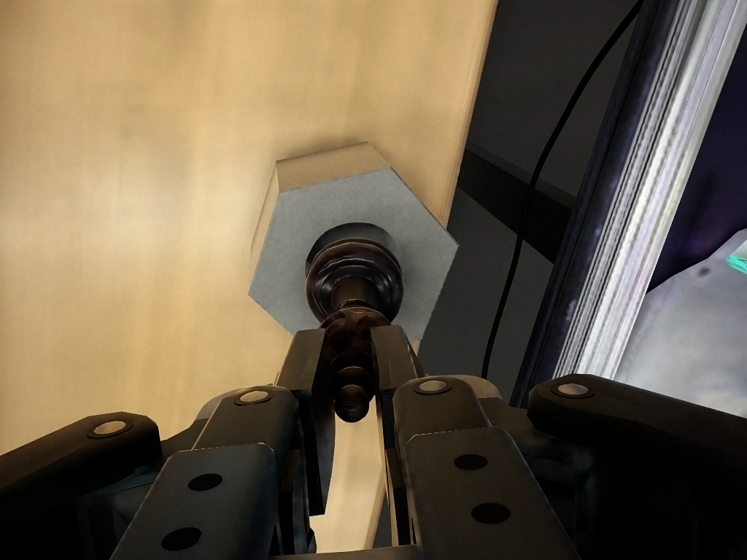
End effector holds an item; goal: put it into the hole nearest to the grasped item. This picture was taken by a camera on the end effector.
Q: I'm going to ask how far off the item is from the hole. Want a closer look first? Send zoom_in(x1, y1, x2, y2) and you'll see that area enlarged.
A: zoom_in(190, 160, 570, 540)
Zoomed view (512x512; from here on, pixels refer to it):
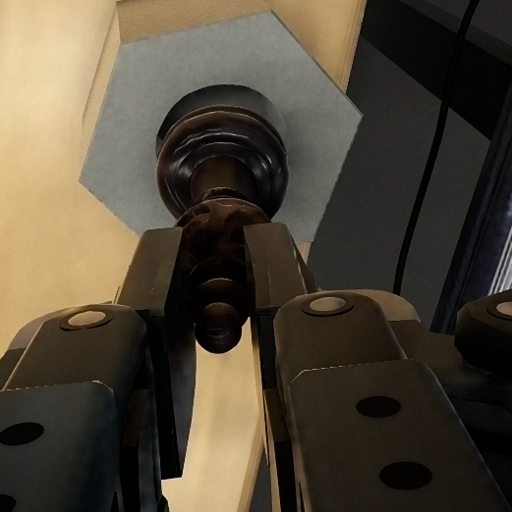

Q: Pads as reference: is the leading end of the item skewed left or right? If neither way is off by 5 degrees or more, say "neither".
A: neither

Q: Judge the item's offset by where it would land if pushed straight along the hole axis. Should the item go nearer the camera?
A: No

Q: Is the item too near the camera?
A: Yes

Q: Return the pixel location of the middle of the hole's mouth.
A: [222, 148]

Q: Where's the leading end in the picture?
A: [222, 164]

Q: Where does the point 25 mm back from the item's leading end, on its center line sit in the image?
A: [222, 212]

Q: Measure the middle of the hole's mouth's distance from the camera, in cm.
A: 20.8 cm

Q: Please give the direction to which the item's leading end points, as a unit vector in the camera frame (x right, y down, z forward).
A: [-0.02, -0.37, 0.93]

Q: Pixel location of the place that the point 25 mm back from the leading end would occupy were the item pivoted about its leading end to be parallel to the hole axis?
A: [239, 209]

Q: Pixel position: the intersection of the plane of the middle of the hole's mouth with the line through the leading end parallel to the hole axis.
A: [213, 139]

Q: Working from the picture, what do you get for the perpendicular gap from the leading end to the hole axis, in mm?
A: 3.3 mm
